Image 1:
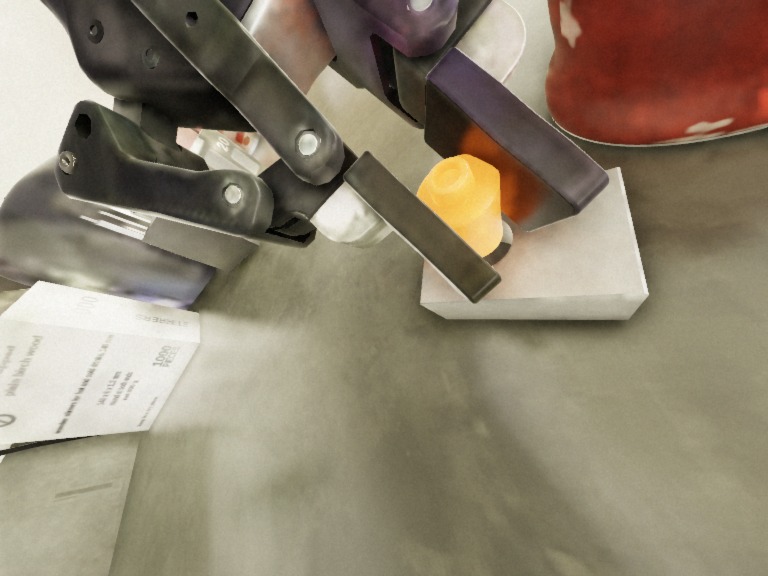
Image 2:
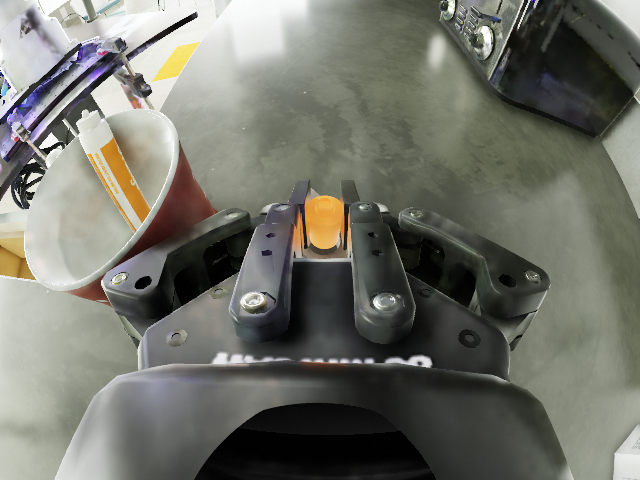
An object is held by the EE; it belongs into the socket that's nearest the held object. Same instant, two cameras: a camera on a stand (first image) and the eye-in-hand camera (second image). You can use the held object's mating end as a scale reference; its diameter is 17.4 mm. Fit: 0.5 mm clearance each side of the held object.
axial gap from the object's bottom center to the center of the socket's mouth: 4.8 mm
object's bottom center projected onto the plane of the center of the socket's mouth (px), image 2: (323, 240)
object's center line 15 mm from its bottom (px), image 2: (324, 219)
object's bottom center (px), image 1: (474, 235)
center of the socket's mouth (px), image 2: (323, 239)
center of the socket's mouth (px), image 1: (479, 242)
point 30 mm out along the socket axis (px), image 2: (325, 212)
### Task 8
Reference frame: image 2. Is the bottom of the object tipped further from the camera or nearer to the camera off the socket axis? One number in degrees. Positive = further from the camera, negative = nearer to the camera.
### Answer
-8
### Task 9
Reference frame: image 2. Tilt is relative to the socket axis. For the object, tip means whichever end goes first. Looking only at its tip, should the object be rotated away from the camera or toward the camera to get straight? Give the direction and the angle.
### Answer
Away from the camera, 8°
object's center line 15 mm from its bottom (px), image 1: (462, 209)
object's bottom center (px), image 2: (324, 236)
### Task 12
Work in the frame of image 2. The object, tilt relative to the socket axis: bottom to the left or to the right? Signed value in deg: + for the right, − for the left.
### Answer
1
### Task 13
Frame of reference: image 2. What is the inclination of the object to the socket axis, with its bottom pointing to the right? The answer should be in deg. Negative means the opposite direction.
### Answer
1
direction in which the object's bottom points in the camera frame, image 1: [0.53, 0.24, 0.81]
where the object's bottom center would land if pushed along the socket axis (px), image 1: (478, 242)
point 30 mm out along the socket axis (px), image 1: (440, 179)
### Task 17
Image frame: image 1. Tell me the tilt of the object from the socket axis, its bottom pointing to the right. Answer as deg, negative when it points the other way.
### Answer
-3
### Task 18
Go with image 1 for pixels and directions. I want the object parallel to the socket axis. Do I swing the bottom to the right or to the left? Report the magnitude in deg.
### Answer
3 degrees right
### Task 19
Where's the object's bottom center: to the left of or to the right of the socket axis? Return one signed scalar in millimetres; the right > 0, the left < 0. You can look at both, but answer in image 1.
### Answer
-0.2
